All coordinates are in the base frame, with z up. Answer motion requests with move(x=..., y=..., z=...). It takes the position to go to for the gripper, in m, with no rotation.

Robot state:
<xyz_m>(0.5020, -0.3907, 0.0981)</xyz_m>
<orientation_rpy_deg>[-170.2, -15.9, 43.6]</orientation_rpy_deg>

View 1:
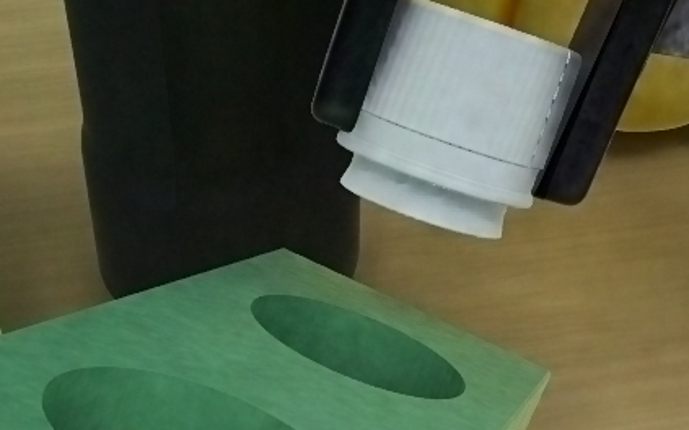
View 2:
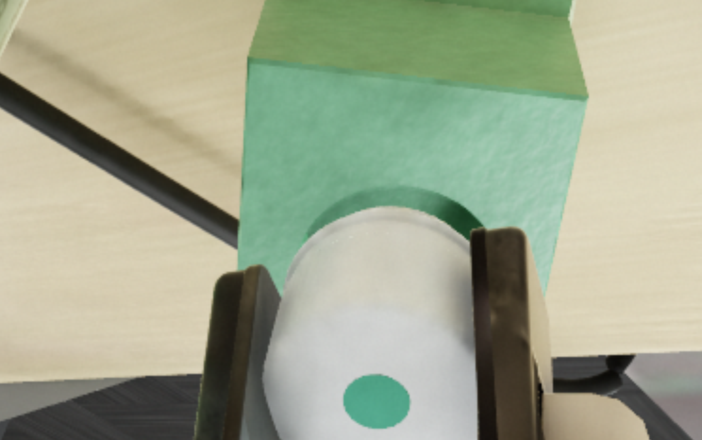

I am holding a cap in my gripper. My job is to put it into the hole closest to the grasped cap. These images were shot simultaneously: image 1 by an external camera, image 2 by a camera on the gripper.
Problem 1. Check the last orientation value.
[-170.2, -15.9, 43.6]
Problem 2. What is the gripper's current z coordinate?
0.0981
